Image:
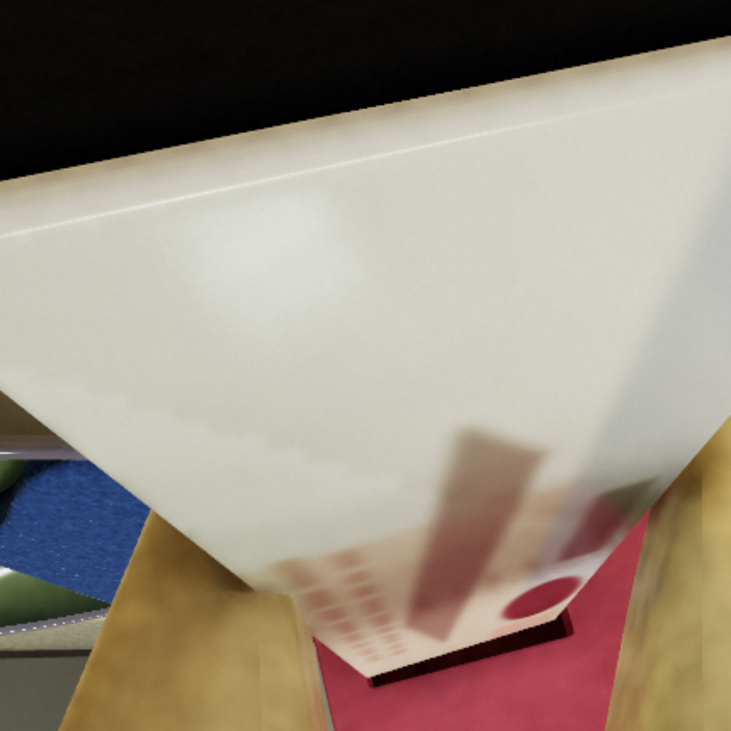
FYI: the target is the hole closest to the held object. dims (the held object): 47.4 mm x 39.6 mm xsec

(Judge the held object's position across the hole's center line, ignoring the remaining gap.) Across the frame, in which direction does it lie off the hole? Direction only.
left
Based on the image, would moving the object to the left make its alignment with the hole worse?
Yes
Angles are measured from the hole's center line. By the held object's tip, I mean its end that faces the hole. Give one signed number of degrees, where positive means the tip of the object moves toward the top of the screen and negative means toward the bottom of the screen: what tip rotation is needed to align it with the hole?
3
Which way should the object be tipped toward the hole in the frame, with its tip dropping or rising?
rising
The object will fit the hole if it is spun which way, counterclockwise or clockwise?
clockwise
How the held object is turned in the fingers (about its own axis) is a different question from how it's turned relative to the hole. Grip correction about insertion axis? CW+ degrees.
+18°
